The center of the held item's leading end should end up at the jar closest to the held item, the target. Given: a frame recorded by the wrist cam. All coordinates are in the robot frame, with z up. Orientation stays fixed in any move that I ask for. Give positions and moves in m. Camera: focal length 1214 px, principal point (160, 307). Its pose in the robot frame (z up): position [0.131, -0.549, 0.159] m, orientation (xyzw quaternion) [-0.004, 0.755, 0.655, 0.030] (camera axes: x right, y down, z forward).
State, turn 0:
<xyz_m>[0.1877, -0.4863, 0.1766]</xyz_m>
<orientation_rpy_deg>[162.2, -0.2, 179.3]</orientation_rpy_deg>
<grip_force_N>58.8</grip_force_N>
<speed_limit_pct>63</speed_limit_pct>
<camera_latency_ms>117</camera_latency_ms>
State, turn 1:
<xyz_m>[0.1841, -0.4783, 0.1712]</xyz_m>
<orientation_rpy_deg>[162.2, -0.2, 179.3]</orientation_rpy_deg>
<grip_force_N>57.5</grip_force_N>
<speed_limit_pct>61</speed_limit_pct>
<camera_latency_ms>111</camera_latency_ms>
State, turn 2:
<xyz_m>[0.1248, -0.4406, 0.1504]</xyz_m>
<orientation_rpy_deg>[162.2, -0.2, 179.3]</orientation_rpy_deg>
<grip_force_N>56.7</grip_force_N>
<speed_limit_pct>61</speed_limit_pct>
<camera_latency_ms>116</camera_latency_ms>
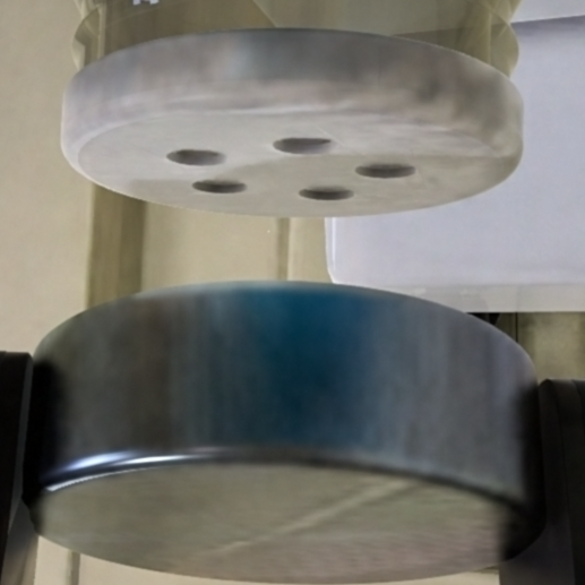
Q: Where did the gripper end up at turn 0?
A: [0.1877, -0.4863, 0.1766]
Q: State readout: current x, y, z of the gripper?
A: [0.1248, -0.4406, 0.1504]
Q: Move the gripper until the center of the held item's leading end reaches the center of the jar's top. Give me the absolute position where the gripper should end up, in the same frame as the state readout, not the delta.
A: [0.1253, -0.4493, 0.1333]
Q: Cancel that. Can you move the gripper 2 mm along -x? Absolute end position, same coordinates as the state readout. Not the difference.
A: [0.1228, -0.4406, 0.1504]
